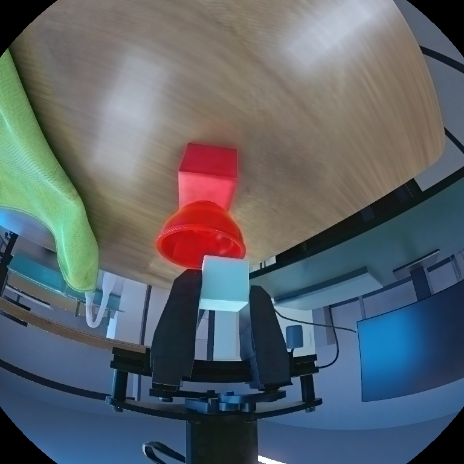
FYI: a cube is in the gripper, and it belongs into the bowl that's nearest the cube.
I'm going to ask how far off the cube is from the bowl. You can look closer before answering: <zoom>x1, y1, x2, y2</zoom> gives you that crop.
<zoom>130, 180, 310, 360</zoom>
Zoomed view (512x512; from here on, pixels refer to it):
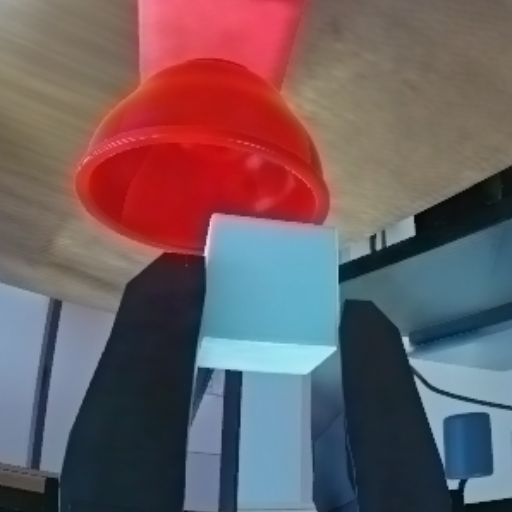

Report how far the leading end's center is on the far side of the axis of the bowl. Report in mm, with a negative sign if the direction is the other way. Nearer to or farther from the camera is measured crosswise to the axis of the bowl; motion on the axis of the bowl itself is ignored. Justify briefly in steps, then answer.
Leading end at (265, 244), bowl at (200, 208)
Gap along the axis ≈ 2.2 mm
Pushed straight in, it lands at (265, 234)
Its miss has a component of 21.5 px away from the camera
Scale that way ≈ 2.28 px/mm
Offset = 21.5 / 2.28 = 9.4 mm
Answer: 9.4

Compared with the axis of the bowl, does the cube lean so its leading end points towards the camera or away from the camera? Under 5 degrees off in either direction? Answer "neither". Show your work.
Leading end at (265, 244)
20 mm back along its center line: (261, 343)
If it were straight, that would be at (261, 343)
The difference has a component of 0.4 px towards the camera
At about 1.31 px/mm, that's 0.4 / 1.31 = 0.3 mm
Its rear end leans asin(0.3 / 20) = 1° that way, so its leading end points away from the camera
Answer: neither

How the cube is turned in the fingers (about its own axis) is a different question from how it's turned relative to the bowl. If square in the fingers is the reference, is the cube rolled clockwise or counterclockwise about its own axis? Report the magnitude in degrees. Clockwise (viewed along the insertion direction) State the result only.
2 degrees clockwise
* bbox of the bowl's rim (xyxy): [87, 143, 316, 253]
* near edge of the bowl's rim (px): (198, 144)
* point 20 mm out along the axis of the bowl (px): (191, 313)
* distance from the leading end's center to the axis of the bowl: 15.8 mm
